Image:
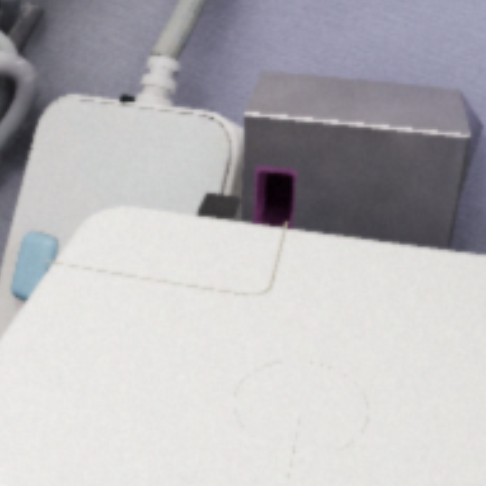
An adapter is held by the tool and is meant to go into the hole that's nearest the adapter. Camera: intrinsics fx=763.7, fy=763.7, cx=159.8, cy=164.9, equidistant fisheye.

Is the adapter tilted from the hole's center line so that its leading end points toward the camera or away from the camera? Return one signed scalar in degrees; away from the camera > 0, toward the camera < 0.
1
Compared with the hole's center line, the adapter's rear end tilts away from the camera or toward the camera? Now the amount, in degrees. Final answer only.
1 deg toward
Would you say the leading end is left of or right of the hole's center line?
left
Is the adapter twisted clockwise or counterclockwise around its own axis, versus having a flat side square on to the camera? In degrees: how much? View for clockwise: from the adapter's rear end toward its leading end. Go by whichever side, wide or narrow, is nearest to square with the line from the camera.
15 deg counterclockwise
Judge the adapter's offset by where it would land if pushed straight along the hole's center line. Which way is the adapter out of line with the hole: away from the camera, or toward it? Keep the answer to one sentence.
It is out of line toward the camera.
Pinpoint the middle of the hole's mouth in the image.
(274, 206)
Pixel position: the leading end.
(221, 228)
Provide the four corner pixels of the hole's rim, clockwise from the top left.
(258, 170), (294, 174), (289, 239), (255, 235)
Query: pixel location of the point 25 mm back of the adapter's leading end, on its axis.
(188, 312)
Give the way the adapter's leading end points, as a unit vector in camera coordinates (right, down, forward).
[0.26, -0.43, 0.87]
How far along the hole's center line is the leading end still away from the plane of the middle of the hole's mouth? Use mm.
21.4 mm
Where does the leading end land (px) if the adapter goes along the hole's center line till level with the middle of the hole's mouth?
(242, 173)
